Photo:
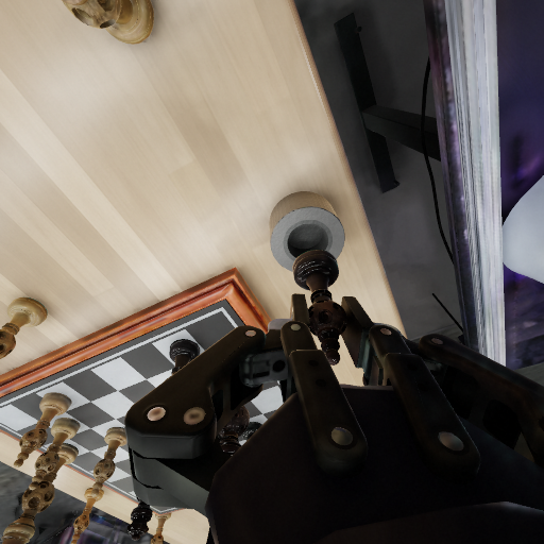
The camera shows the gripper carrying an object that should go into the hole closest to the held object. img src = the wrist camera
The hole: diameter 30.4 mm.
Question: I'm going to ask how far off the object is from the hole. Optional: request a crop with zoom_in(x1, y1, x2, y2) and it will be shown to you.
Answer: zoom_in(220, 180, 450, 410)
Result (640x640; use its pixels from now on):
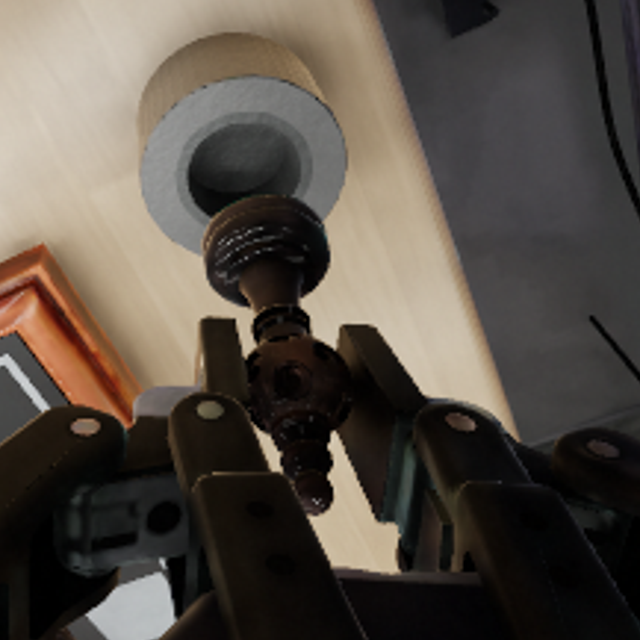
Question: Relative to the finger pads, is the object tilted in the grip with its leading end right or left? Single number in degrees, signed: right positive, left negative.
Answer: -3
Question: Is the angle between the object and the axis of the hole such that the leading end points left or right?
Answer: Right
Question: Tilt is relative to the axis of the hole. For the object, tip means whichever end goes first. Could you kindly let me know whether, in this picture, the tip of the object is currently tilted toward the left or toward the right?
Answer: The tip is tilted toward the right.
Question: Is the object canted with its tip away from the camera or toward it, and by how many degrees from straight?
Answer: Tip toward the camera, 9°
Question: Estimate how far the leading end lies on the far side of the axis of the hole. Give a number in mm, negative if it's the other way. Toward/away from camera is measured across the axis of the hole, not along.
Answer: -2.1
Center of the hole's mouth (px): (243, 175)
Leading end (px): (262, 239)
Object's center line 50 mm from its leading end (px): (298, 418)
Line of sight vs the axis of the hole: 28°
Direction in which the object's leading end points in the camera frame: [-0.03, -0.67, 0.74]
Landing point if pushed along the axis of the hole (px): (241, 168)
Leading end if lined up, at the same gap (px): (264, 247)
